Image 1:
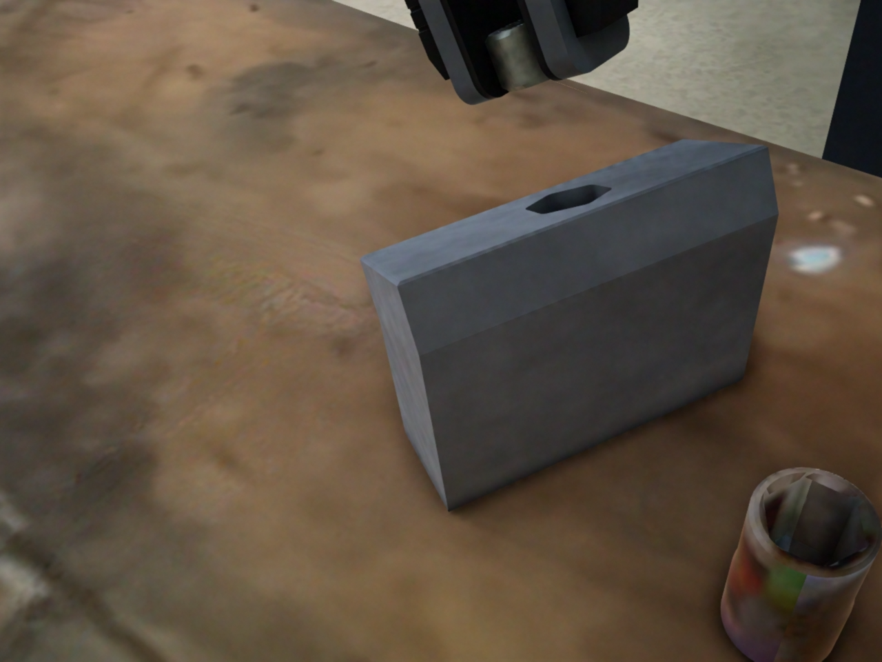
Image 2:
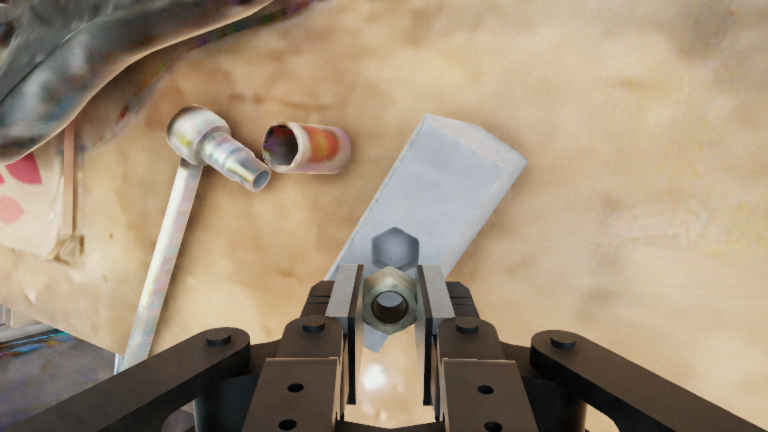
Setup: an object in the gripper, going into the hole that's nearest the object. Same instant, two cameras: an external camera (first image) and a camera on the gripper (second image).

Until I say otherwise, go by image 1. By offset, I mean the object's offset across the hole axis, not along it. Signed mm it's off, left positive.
-1 mm
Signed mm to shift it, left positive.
1 mm
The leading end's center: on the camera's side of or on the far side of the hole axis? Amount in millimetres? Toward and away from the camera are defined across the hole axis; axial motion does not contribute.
Far side, 1 mm
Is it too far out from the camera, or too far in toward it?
Too far out from the camera, 1 mm.
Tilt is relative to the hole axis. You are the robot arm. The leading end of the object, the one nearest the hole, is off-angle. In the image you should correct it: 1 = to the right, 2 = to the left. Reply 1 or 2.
2
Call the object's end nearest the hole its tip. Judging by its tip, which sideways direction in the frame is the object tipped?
Right
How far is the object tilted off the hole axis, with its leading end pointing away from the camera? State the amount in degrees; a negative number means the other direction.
2
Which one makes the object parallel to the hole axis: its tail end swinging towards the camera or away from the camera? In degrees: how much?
Away, 2 degrees
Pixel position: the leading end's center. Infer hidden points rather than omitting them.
x=543, y=76
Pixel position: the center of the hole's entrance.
x=568, y=198
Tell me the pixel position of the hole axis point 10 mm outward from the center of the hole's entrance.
x=556, y=150
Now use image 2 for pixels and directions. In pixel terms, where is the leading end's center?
x=389, y=292
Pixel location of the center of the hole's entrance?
x=394, y=252
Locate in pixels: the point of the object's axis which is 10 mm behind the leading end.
x=389, y=307
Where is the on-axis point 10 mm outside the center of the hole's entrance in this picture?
x=392, y=265
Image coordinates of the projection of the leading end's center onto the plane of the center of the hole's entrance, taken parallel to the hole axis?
x=394, y=256
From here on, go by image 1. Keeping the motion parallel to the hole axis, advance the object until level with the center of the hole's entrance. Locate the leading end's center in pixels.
x=572, y=196
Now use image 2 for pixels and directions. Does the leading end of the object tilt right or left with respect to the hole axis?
Left
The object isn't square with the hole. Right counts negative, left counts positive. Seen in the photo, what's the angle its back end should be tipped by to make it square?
3°
